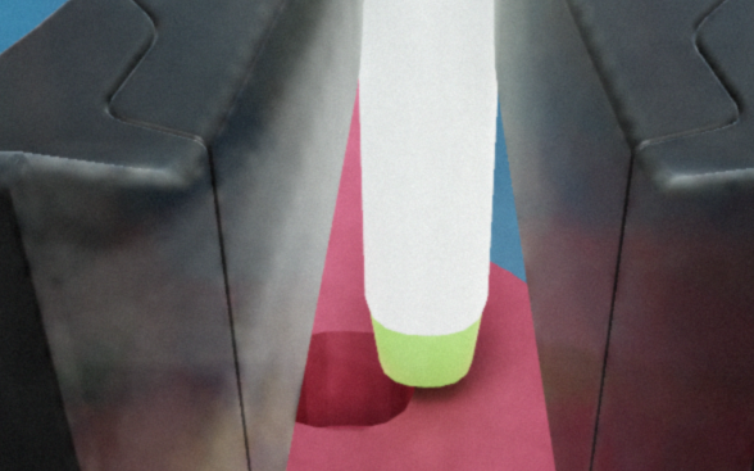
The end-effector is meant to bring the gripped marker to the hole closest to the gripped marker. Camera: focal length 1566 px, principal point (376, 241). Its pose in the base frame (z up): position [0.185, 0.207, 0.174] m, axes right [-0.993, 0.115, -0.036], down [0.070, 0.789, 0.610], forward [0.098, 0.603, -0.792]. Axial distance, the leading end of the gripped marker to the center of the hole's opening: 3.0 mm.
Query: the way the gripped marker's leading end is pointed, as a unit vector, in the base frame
[0.10, 0.98, -0.15]

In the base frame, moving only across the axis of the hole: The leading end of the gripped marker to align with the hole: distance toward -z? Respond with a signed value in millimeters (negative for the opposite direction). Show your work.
Move to the right ≈ -8.2 mm, along [-0.99, 0.10, -0.04]
Move away from the viewer ≈ 0.3 mm, along [0.04, 0.00, -1.00]
z: -8.2 × -0.04 + 0.3 × -1.0 = 0.0 mm
=> 0.0

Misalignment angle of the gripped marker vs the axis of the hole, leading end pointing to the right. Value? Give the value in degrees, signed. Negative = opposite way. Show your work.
Leading end at (425, 356)
30 mm back along its center line: (427, 131)
If it were straight, that would be at (427, 99)
The difference has a component of 1.0 px to the left
At about 11.6 px/mm, that's 1.0 / 11.6 = 0.1 mm
Its rear end leans asin(0.1 / 30) = 0° that way
=> 0

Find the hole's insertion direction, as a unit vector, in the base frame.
[0.10, 0.99, 0.00]

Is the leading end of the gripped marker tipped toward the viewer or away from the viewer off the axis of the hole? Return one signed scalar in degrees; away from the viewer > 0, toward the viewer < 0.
9

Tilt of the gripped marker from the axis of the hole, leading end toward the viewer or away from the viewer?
away

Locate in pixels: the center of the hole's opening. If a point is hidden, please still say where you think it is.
(343, 378)

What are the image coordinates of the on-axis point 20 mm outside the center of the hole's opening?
(337, 218)

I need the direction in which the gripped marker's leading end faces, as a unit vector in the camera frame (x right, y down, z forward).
[0.02, 0.69, 0.72]

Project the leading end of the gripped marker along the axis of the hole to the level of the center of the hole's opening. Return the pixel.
(425, 378)
